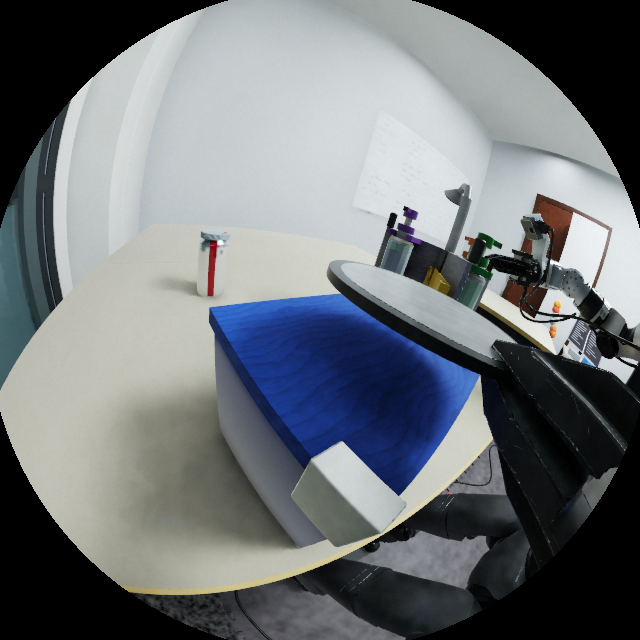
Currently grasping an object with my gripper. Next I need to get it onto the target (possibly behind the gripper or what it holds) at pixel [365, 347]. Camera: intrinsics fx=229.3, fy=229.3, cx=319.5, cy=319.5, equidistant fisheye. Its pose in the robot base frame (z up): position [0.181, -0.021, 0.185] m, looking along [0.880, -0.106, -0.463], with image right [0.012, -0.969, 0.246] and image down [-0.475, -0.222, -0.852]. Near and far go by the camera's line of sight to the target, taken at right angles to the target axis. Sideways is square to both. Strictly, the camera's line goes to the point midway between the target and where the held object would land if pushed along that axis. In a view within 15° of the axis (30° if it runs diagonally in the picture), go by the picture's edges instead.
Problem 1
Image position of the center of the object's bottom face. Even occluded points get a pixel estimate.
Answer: (435, 311)

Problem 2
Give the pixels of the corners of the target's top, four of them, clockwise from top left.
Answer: (208, 306), (359, 291), (481, 373), (373, 524)

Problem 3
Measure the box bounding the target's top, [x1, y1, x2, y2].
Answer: [208, 291, 481, 524]

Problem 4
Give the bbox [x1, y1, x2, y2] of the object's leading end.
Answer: [326, 266, 530, 385]

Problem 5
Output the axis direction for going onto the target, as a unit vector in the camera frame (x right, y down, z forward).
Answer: [-0.25, 0.85, 0.46]

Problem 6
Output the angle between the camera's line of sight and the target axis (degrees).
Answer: 60

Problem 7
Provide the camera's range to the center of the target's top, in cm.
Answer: 12.3 cm

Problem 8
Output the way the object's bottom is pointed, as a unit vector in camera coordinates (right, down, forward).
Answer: [-0.29, 0.87, 0.40]

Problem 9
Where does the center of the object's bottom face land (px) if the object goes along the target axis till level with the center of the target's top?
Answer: (405, 369)

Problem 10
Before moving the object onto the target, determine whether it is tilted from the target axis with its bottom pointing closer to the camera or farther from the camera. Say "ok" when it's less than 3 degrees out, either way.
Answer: Closer

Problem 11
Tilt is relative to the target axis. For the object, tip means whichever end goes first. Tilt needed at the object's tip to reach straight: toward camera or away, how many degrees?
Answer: Away, 4°

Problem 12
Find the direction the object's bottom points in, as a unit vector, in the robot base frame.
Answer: [-0.06, 0.05, -1.00]

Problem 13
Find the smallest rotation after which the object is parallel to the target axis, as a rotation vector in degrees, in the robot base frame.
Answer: [-3, -4, 0]

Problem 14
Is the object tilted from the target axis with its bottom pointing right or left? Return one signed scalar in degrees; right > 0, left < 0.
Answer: -1

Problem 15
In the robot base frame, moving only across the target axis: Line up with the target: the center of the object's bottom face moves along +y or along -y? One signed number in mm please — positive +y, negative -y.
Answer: 20

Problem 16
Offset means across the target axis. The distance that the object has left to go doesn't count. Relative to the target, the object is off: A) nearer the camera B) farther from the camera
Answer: A

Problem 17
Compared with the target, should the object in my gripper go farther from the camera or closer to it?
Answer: It should go farther from the camera.

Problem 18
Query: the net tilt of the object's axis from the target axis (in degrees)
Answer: 5

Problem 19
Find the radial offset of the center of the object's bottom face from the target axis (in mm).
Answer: 24
